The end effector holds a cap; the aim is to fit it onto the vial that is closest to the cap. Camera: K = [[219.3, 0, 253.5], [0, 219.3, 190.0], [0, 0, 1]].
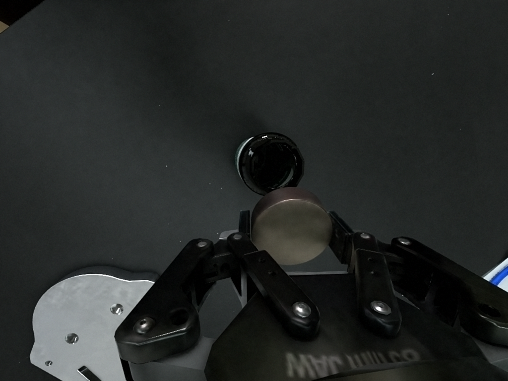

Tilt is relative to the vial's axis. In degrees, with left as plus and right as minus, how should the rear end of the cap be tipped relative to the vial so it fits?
-7°

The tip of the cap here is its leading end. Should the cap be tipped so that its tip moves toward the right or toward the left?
Its tip should move toward the left.

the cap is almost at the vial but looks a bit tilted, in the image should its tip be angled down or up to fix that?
its tip should be angled down.

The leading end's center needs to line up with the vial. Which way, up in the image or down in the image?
up

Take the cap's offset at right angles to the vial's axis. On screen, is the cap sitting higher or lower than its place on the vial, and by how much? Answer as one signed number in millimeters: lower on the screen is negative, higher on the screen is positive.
-35.1 mm

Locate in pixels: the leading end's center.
[287, 219]

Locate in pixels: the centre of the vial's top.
[278, 167]

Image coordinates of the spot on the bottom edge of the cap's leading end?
[285, 248]

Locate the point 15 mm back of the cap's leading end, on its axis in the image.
[291, 232]

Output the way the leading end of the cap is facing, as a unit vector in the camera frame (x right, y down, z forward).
[-0.02, -0.46, 0.89]

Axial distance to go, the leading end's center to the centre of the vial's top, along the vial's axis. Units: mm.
Hard to tell at this size: probably 29 to 49 mm. A closer look would settle it.

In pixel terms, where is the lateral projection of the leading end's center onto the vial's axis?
[291, 172]

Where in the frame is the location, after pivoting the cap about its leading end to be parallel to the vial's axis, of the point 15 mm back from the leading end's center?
[294, 226]
